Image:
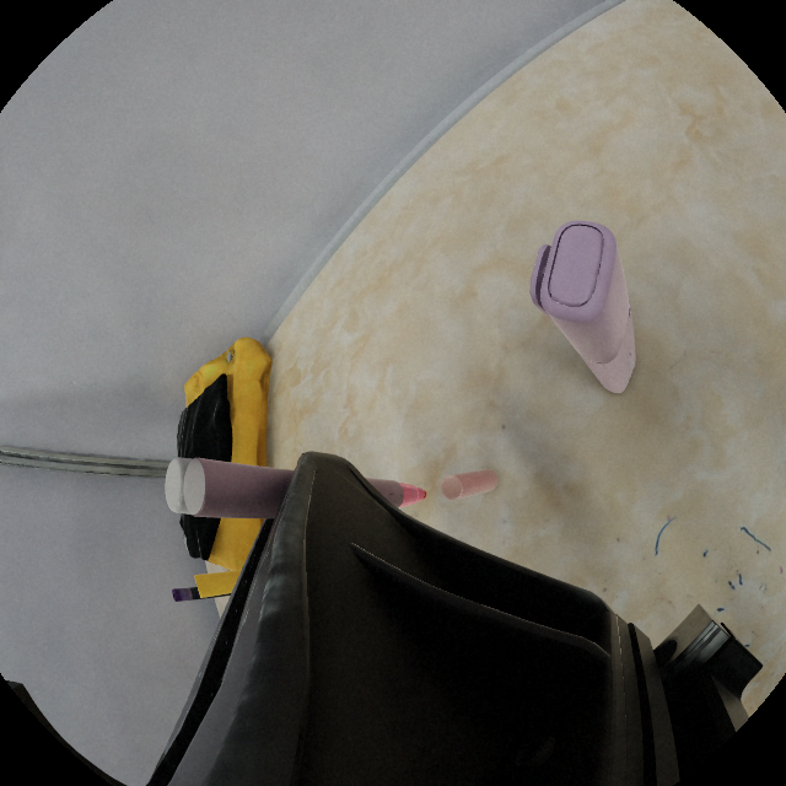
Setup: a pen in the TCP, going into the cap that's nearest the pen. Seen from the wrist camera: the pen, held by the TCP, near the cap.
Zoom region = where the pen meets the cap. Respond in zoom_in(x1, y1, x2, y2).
zoom_in(350, 430, 480, 560)
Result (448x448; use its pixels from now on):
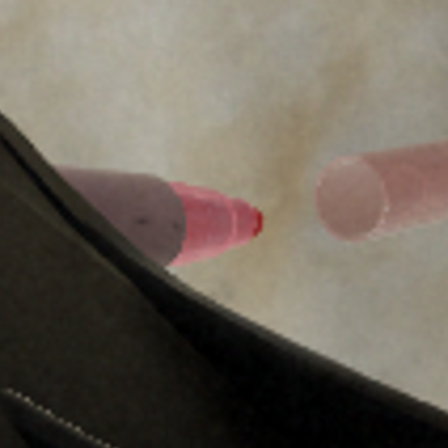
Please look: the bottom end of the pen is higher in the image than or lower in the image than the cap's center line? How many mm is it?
lower, 0.5 mm
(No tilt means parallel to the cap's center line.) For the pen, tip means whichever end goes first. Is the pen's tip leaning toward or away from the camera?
It's leaning away from the camera.
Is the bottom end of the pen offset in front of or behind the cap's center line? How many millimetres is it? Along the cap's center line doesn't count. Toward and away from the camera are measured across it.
in front, 0.6 mm
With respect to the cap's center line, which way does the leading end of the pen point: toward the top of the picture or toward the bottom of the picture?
down
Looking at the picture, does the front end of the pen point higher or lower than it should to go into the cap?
lower
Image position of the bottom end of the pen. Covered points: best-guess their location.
(256, 222)
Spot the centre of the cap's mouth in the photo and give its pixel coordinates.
(349, 199)
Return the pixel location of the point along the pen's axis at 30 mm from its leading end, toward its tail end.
(122, 225)
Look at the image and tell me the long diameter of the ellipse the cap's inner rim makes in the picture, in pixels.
76 px
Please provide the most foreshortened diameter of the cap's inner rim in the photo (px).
65 px
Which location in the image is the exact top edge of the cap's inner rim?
(341, 162)
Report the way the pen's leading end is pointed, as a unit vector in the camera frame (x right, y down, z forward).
[0.54, 0.24, 0.81]
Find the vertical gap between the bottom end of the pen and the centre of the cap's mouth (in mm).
23.0 mm
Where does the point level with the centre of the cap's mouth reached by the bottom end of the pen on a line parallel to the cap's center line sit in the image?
(353, 202)
